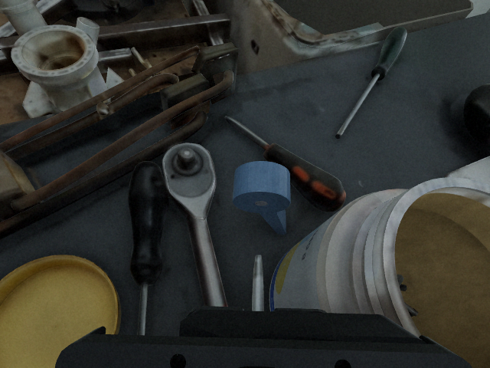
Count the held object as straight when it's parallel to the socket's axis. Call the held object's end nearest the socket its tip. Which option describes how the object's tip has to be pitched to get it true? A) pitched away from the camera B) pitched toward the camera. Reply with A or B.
A
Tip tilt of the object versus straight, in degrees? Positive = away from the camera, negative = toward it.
-9°
